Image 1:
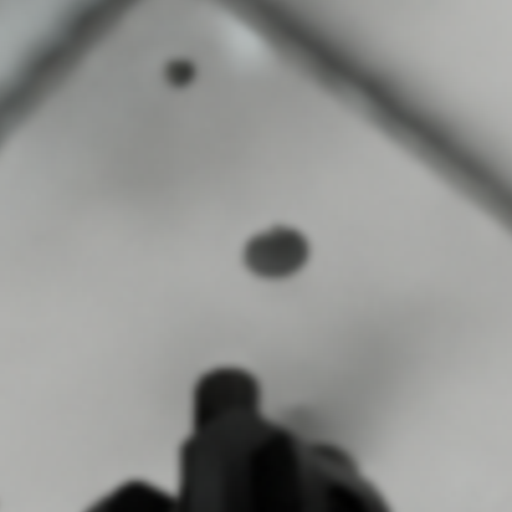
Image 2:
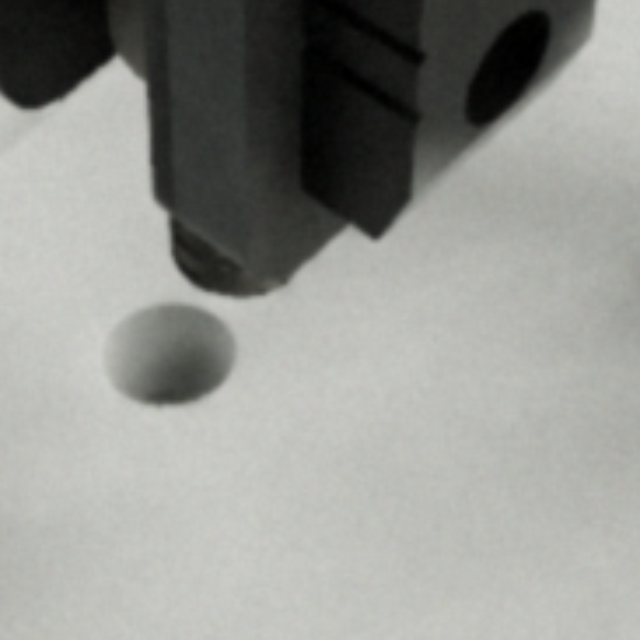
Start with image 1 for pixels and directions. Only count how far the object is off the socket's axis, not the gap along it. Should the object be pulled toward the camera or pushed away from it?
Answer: pulled
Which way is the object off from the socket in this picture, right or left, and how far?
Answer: Left, 9.2 mm
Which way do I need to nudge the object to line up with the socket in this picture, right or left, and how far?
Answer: Right, 9.2 mm
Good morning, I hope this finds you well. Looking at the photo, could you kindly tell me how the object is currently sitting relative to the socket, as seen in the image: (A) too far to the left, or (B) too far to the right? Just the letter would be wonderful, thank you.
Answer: A
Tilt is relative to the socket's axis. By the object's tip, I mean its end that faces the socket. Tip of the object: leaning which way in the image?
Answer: Right
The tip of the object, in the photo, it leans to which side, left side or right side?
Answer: right
